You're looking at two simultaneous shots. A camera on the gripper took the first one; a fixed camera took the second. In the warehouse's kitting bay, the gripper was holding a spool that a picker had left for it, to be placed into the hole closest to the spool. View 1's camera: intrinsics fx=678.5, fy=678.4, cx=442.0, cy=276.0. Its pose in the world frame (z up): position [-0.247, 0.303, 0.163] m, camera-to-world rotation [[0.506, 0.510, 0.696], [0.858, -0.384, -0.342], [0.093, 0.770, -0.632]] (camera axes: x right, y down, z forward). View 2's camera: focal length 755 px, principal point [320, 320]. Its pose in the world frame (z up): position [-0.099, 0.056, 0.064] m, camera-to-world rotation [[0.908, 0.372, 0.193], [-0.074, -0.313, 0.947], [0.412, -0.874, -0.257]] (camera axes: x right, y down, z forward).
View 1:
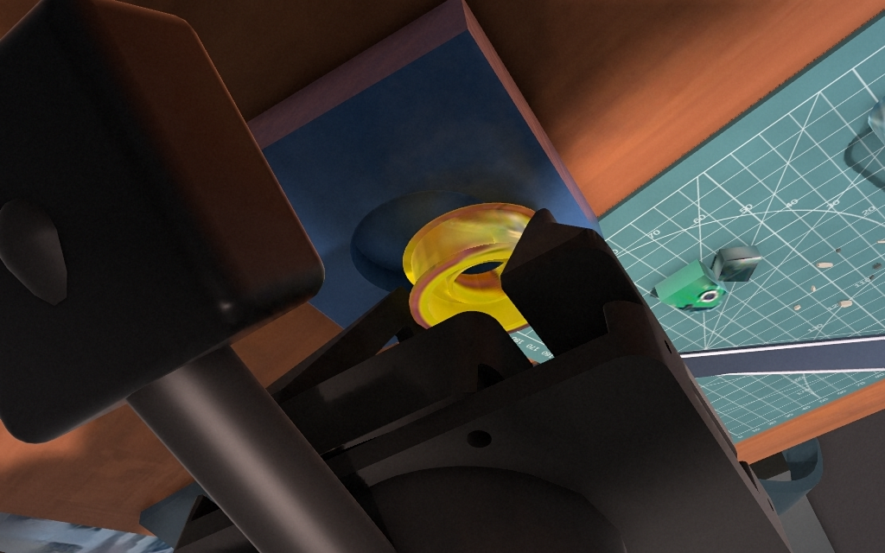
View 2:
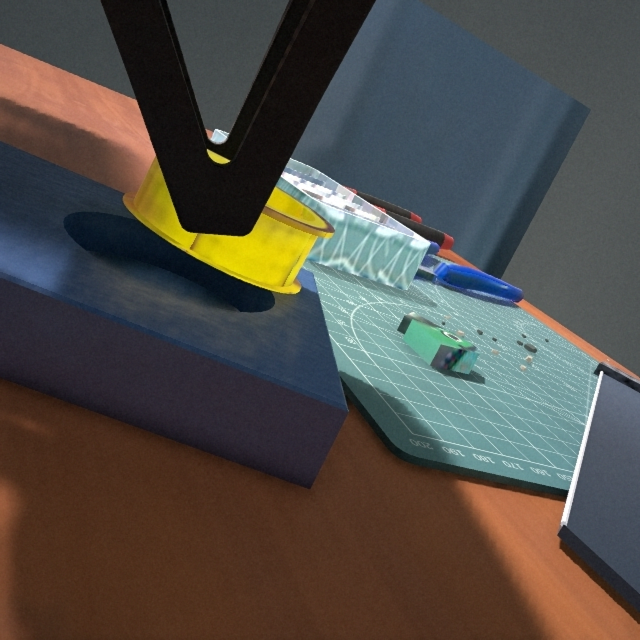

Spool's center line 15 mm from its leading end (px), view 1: [487, 292]
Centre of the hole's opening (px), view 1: [430, 248]
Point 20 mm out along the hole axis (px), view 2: [206, 179]
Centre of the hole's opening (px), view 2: [173, 259]
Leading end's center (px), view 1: [478, 254]
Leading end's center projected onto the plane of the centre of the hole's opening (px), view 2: [207, 258]

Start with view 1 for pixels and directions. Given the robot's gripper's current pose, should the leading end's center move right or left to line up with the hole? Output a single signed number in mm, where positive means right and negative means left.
-15.2
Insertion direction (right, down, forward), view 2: [-0.41, 0.87, 0.26]

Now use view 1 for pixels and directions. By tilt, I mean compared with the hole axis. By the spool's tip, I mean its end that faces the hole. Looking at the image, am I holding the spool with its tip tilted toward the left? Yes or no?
Yes
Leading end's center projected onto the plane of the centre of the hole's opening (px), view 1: [476, 244]
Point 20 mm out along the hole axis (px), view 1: [435, 297]
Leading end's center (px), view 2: [214, 242]

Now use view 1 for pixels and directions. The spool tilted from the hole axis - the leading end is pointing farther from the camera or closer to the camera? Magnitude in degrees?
Closer, 4°

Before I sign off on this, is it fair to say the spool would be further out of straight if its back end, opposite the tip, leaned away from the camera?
Yes
